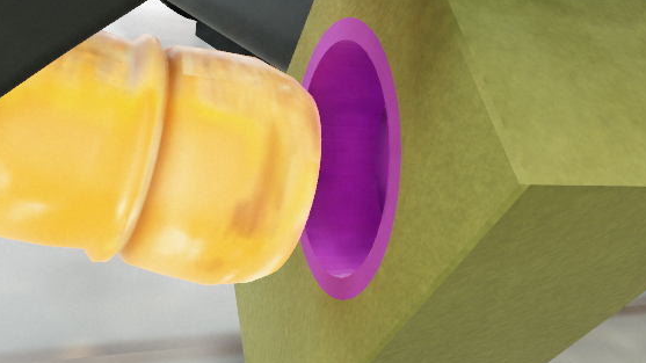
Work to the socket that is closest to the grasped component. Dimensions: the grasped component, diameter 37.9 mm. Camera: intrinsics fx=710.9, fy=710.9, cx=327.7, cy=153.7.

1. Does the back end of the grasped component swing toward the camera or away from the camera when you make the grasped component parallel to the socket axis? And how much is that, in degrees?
away, 3.4 degrees
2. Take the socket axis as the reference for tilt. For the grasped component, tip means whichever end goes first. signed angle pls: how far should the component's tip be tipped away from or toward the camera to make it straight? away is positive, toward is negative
-3.4°
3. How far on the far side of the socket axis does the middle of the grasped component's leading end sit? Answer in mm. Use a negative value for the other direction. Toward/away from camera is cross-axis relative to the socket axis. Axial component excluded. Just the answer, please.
1.7
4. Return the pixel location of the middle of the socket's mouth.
[336, 158]
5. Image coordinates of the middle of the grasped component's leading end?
[285, 182]
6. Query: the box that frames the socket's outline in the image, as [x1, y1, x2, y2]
[297, 39, 389, 277]
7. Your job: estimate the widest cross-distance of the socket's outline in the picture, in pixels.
238 px
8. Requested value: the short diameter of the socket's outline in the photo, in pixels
91 px
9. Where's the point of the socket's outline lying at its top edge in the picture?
[338, 41]
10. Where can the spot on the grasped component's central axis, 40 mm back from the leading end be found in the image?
[39, 129]
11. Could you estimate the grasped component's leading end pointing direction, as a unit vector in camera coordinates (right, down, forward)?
[0.89, 0.21, 0.41]
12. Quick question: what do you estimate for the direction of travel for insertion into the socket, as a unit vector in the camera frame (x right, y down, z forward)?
[0.93, 0.03, 0.37]
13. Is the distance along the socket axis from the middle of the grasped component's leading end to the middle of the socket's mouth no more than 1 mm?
no
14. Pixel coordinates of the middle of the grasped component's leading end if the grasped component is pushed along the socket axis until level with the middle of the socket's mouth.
[332, 182]
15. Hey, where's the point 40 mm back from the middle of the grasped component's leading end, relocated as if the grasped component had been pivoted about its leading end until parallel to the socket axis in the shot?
[32, 179]
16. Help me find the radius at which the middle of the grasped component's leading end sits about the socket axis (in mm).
4.6 mm
